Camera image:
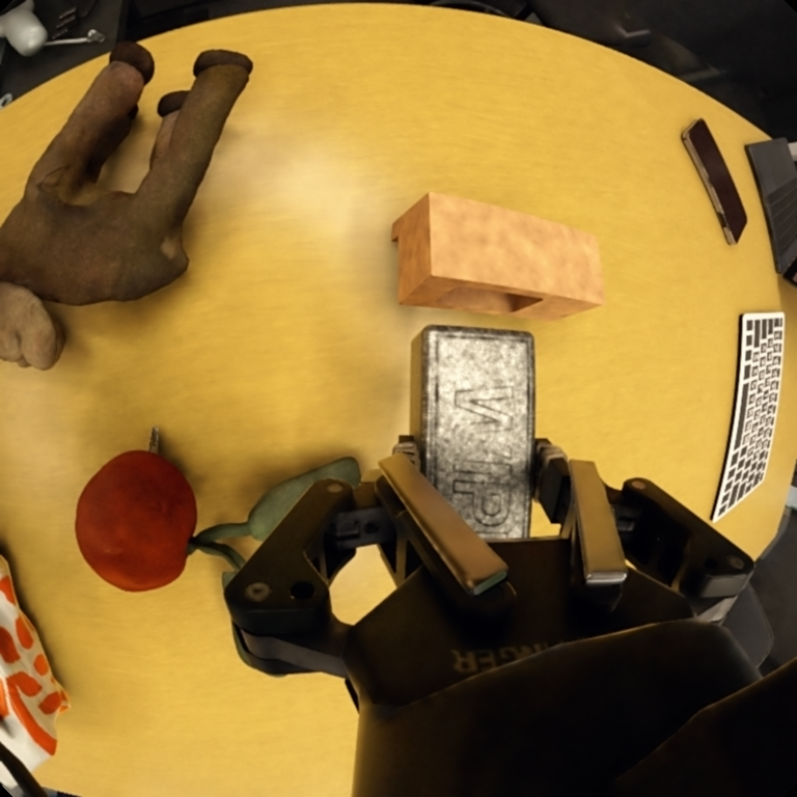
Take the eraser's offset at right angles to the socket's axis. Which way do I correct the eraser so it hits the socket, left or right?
right
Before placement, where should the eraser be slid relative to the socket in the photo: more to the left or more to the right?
It should be slid more to the right.
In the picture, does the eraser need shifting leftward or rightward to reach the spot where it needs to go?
It needs shifting rightward.
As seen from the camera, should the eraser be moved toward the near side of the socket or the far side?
far
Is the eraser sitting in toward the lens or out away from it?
in
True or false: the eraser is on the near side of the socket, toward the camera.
True
